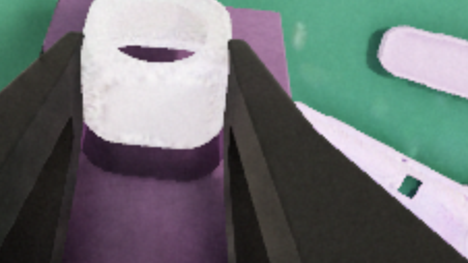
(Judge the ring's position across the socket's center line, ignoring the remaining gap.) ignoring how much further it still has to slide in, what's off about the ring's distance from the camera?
it's too close
